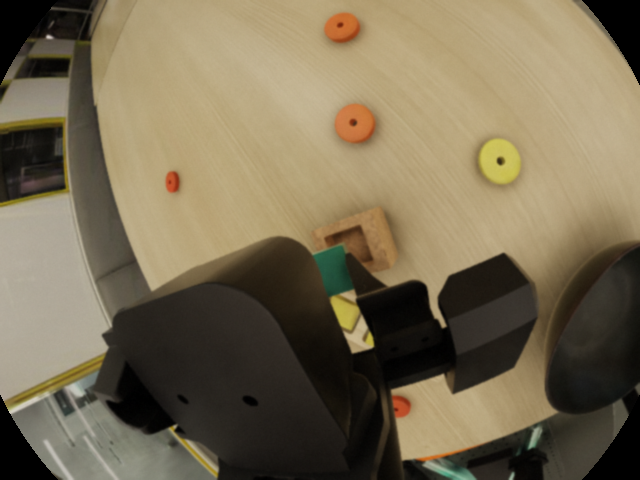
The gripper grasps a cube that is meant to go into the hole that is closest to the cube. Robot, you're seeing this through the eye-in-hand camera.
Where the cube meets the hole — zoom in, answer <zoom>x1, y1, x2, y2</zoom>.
<zoom>270, 190, 400, 320</zoom>
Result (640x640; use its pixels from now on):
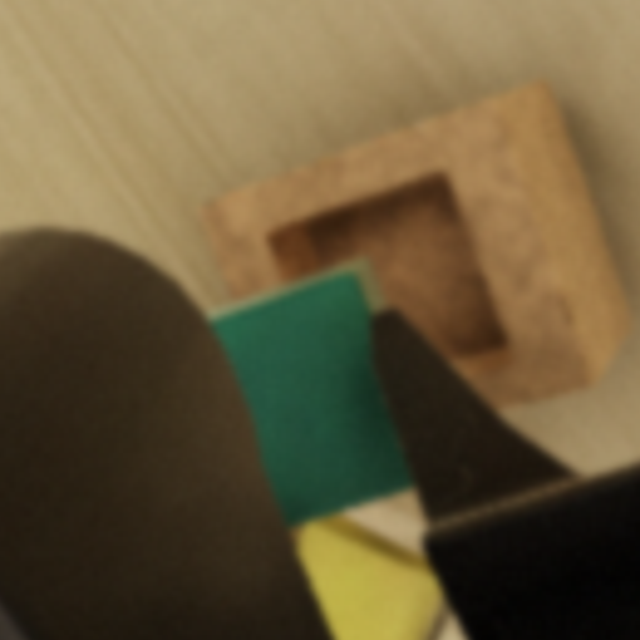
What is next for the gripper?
Swing the cube's rear end 16.6 deg left and 9.4 deg down in the image, pivoting on its leading end. Shift the cube 6 mm right and 10 mm up in the image. Then guide it straight in.
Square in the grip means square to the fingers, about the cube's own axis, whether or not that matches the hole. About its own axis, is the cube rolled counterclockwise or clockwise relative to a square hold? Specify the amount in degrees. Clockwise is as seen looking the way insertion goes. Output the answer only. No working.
counterclockwise, 0.4 deg
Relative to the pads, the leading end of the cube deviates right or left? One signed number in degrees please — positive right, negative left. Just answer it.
-0.6
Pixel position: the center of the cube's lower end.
(304, 383)
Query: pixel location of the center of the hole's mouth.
(386, 296)
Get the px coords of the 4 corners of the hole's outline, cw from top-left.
(263, 232), (445, 169), (515, 364), (331, 412)
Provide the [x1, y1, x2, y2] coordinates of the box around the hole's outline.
[263, 169, 515, 412]
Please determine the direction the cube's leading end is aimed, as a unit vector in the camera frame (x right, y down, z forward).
[0.18, -0.08, 0.98]
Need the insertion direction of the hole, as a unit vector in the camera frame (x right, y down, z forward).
[0.46, -0.22, 0.86]
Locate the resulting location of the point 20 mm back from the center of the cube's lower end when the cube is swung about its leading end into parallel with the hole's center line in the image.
(246, 426)
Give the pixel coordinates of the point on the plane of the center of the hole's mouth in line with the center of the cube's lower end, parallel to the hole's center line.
(349, 349)
